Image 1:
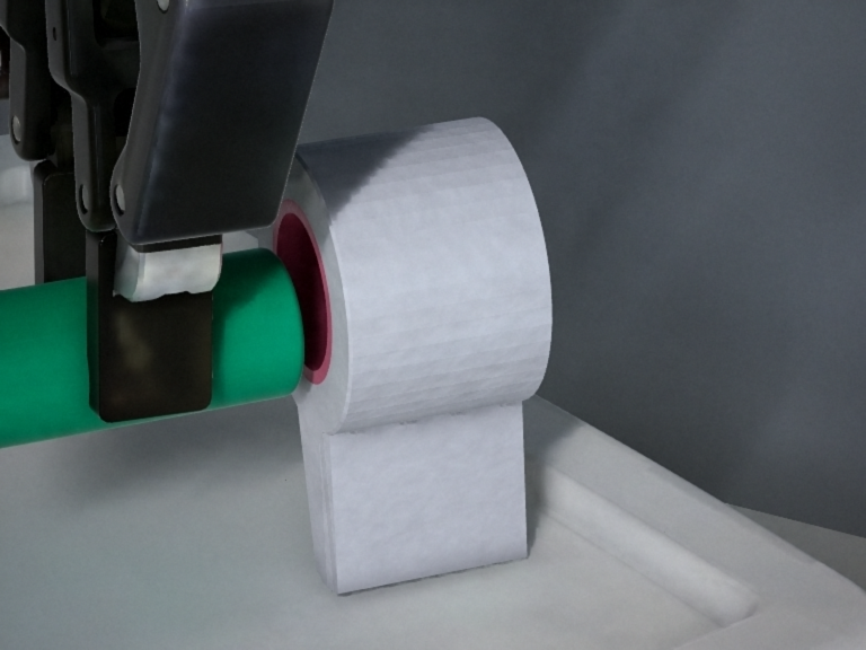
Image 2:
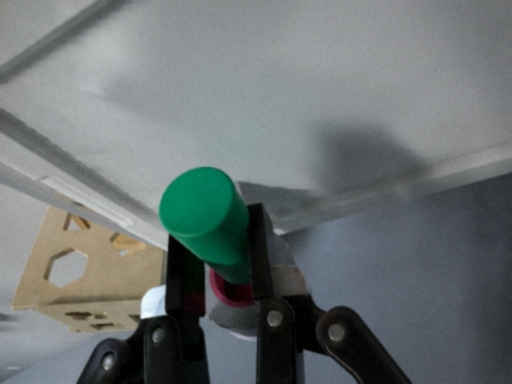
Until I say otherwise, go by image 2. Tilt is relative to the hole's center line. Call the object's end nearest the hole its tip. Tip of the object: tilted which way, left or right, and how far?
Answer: 3° to the right
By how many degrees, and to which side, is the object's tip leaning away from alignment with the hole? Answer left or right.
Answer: 3 degrees, right
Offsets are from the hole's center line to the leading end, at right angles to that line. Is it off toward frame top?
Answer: Yes
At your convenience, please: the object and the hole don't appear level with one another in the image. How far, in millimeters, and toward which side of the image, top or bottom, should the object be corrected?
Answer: Toward the bottom, 6 mm
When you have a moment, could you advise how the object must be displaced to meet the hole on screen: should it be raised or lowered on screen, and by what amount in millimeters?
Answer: Lowered, 6 mm
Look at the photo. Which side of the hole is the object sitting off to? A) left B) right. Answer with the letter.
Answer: B
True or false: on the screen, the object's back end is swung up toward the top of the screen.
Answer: False
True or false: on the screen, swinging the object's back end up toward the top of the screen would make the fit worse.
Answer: False
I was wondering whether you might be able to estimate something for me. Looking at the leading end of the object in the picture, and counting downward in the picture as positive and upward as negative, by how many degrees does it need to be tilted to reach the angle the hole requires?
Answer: +2°
